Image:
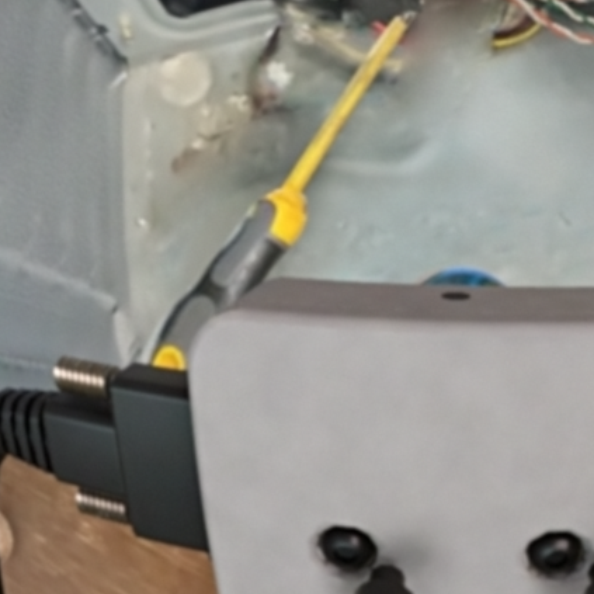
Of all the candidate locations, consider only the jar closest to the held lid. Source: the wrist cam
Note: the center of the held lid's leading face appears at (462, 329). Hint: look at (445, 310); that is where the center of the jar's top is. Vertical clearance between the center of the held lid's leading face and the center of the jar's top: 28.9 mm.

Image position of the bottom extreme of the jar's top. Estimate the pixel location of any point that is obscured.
(445, 353)
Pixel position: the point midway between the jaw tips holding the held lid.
(462, 298)
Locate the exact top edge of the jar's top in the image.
(446, 267)
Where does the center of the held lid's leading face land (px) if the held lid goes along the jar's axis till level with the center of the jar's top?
(462, 339)
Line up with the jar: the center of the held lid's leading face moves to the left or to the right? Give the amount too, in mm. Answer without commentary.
5 mm left
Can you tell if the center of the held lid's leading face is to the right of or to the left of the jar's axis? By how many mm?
5 mm right
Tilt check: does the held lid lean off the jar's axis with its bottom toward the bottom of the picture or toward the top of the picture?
up
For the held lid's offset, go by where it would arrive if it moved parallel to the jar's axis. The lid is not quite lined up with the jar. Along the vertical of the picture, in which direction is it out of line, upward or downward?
Downward
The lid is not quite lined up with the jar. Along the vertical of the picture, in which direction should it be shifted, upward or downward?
Upward
